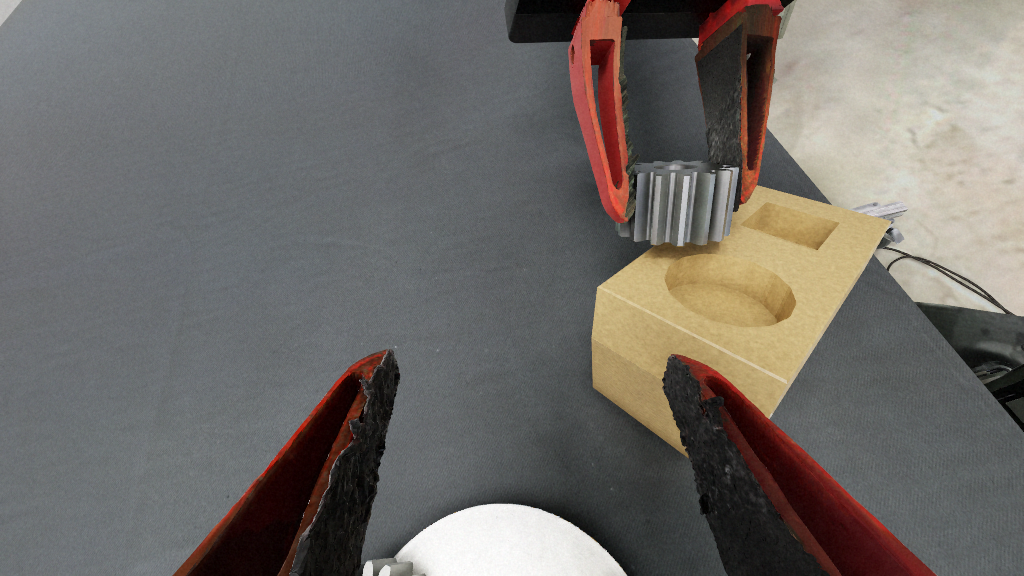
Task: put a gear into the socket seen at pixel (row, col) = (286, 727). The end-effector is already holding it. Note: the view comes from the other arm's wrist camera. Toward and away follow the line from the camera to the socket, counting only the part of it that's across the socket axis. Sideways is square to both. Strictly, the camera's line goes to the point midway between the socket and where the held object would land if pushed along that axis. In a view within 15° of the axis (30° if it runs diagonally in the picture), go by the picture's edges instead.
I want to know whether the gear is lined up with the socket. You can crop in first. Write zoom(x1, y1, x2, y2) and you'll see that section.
zoom(480, 80, 830, 430)
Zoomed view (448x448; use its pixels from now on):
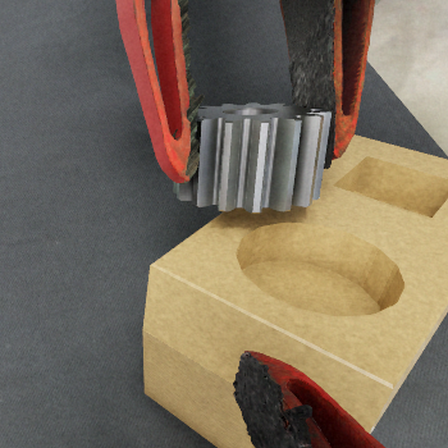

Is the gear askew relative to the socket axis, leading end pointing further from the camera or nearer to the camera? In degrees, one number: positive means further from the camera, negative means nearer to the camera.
-13

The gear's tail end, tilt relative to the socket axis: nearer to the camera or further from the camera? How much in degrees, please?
13 degrees further

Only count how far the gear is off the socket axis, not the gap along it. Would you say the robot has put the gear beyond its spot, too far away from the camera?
Yes

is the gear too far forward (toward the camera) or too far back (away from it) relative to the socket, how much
too far back, 16.4 mm

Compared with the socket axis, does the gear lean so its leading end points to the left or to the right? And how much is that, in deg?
8 degrees right
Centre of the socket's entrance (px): (316, 264)
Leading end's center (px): (243, 193)
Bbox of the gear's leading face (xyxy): [173, 178, 319, 213]
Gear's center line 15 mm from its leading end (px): (247, 145)
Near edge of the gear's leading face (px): (230, 212)
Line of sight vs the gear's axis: 75 degrees
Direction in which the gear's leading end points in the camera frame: [0.05, 0.92, 0.38]
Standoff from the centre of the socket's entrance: 8.5 mm
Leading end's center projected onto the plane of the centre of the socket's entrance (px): (238, 216)
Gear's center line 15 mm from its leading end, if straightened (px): (253, 149)
